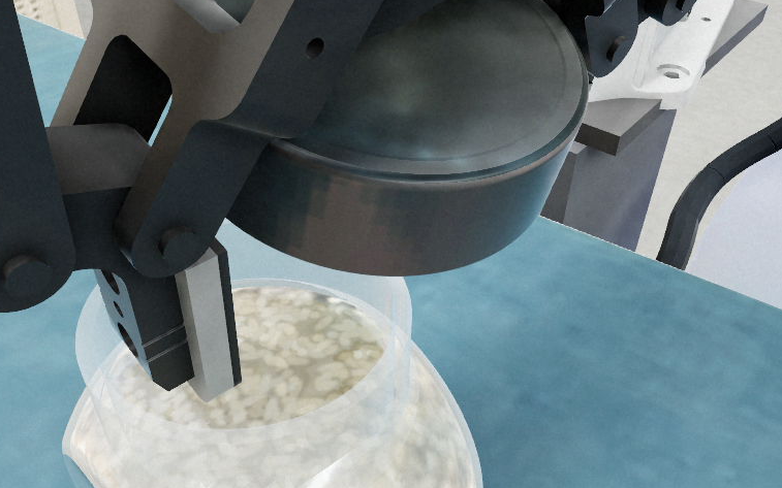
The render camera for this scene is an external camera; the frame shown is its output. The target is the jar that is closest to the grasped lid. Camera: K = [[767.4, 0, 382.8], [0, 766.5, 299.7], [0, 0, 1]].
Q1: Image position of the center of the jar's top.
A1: (247, 309)
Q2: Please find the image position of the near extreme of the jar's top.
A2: (245, 444)
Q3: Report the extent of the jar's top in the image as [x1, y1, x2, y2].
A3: [76, 212, 410, 443]
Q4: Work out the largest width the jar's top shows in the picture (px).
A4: 337
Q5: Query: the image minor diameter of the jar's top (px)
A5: 226
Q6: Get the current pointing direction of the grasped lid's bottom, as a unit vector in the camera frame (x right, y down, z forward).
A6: [-0.18, 0.60, 0.78]
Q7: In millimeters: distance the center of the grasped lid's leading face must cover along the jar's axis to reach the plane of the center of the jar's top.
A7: 28.2 mm
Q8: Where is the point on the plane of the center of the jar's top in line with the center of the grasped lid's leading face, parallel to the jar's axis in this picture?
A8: (369, 256)
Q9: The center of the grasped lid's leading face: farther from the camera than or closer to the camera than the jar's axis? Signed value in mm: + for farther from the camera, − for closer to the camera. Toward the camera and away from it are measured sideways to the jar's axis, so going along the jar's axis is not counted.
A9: 12.8
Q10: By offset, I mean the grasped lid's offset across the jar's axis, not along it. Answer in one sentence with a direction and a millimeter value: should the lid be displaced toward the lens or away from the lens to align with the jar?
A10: It should be displaced 12.8 mm toward the lens.
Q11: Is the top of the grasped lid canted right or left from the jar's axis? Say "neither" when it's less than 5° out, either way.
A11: right
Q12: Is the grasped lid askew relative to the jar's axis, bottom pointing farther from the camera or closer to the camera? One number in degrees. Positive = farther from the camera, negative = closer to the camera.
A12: 11.1
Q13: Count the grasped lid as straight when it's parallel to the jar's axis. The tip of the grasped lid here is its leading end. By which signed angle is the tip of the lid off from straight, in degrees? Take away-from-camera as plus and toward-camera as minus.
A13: +11.1°
